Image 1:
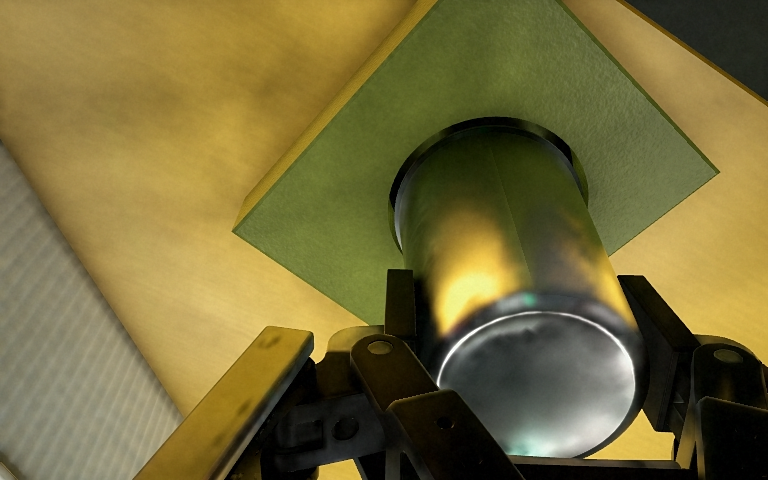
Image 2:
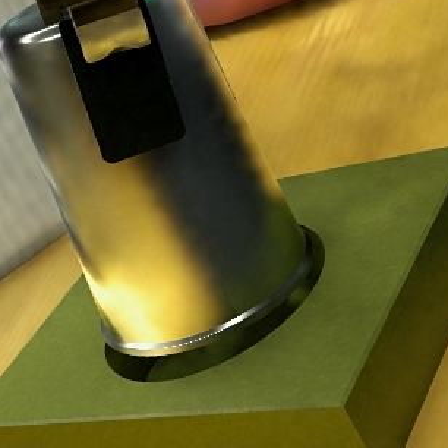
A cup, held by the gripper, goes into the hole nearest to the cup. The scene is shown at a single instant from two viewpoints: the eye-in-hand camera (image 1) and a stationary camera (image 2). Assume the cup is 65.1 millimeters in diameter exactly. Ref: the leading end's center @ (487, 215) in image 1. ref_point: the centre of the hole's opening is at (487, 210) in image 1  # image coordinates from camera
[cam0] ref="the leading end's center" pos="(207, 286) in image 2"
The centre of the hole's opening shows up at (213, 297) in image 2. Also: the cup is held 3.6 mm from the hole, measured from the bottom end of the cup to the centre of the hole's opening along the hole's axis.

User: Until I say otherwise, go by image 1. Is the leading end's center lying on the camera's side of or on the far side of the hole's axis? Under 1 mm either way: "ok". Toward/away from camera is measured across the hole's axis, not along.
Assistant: ok

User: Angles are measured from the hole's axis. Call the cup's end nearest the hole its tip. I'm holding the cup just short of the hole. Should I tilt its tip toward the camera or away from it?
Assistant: Toward the camera.

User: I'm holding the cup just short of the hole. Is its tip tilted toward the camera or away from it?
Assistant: Away from the camera.

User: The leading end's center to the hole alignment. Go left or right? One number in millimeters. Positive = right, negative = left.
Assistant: 0.2

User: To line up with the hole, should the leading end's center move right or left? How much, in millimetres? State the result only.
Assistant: right, 0.2 mm

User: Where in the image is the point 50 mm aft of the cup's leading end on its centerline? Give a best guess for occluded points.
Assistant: (508, 292)

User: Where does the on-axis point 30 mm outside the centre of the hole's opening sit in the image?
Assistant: (500, 259)

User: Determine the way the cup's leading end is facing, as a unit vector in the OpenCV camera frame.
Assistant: [0.03, -0.46, 0.89]

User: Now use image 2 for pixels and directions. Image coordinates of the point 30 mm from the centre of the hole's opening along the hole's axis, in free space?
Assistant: (165, 213)

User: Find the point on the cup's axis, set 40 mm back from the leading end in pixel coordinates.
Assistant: (153, 166)

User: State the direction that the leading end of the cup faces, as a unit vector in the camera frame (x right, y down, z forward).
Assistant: [0.37, 0.88, 0.30]

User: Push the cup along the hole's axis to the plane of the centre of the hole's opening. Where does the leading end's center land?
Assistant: (213, 296)

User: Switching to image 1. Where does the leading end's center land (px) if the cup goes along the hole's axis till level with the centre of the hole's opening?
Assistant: (486, 210)

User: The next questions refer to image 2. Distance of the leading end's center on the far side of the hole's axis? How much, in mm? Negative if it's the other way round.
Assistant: 0.3
